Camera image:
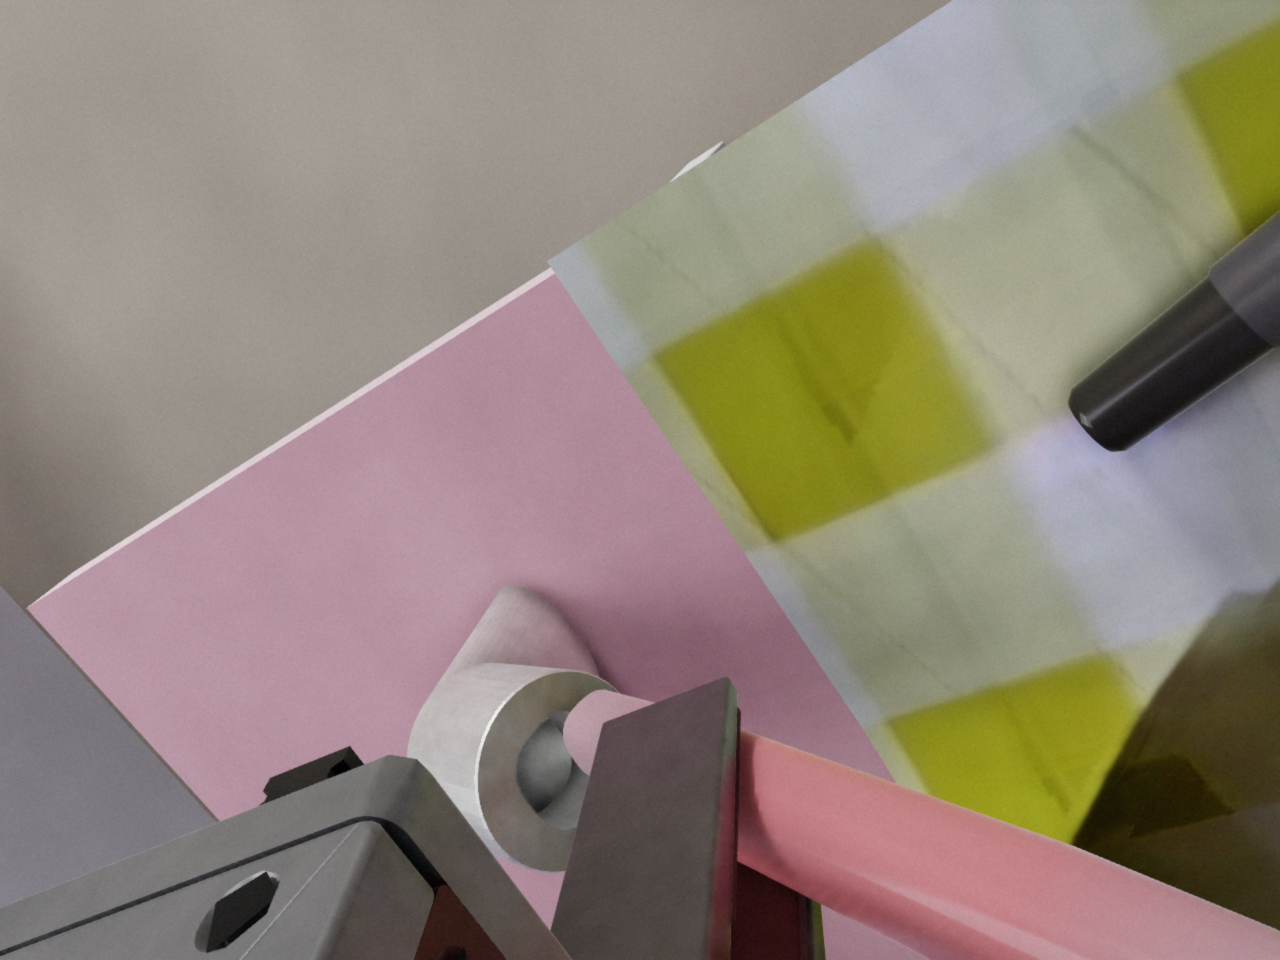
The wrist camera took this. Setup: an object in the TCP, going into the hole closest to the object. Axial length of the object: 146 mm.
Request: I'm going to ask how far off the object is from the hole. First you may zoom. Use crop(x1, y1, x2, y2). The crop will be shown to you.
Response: crop(480, 520, 900, 940)
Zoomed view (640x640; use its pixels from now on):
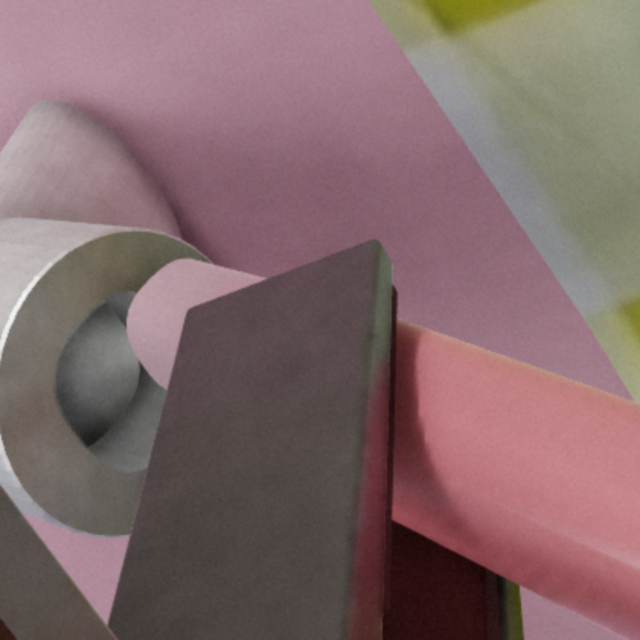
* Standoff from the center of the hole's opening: 19 mm
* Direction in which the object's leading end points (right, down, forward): [-0.55, -0.03, 0.84]

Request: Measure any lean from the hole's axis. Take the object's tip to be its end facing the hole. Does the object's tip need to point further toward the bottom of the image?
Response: Yes

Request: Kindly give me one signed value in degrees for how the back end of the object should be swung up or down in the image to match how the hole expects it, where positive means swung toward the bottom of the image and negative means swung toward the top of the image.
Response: -7°
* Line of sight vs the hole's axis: 32°

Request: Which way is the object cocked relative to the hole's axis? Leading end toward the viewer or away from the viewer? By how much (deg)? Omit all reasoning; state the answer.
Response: 0°
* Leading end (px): [177, 323]
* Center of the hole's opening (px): [130, 381]

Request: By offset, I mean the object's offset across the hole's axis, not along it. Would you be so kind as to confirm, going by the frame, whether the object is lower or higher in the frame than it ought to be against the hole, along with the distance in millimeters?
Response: Higher, 8 mm

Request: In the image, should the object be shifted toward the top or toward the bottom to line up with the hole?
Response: Toward the bottom
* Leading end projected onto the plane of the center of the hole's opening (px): [99, 310]

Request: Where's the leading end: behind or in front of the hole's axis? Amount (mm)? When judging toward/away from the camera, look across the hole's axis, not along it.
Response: In front, 7 mm

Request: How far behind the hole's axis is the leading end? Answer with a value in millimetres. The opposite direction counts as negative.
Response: -7
